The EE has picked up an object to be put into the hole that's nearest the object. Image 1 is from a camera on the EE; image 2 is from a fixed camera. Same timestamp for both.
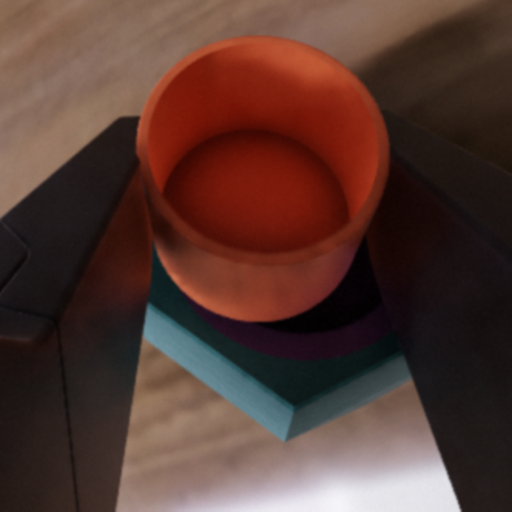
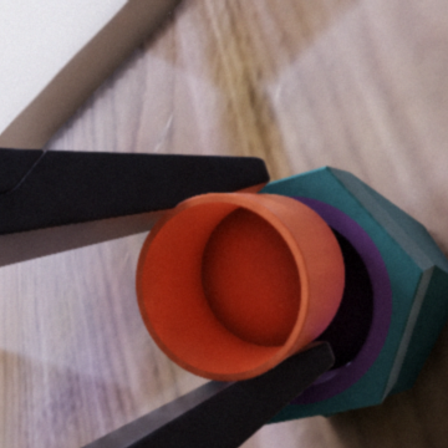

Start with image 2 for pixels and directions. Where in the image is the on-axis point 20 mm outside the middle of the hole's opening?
(254, 316)
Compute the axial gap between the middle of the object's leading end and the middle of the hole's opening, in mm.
1.6
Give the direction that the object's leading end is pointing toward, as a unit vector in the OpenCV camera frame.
[0.31, -0.24, 0.92]
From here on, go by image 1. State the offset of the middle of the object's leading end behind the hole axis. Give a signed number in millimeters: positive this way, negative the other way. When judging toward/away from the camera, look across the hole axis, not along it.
-1.9
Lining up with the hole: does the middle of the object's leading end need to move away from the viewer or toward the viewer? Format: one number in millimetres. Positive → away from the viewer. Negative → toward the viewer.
1.9
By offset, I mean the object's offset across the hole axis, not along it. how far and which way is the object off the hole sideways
5.7 mm left
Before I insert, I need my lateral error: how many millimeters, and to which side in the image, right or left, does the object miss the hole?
5.7 mm, left
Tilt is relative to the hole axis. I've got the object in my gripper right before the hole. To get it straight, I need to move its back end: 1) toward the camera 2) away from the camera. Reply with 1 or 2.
2
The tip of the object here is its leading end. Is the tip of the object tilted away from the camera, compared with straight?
Yes
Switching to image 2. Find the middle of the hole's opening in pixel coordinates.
(287, 303)
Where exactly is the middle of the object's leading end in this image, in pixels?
(270, 274)
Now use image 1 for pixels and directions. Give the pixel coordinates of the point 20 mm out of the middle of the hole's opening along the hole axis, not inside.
(305, 150)
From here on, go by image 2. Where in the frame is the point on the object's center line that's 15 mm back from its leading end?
(241, 283)
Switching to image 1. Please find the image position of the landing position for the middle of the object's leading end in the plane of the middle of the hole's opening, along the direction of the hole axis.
(252, 223)
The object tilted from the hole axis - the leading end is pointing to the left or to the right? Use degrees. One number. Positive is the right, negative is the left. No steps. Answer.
-1
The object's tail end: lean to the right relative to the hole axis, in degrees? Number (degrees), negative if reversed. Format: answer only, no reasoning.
1
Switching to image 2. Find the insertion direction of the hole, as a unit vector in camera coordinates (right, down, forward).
[0.29, -0.22, 0.93]
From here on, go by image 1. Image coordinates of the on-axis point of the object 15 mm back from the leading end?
(257, 175)
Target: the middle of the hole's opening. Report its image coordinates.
(294, 216)
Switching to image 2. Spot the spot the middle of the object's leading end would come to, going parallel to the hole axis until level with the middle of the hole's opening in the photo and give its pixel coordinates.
(272, 274)
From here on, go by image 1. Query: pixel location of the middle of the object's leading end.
(253, 219)
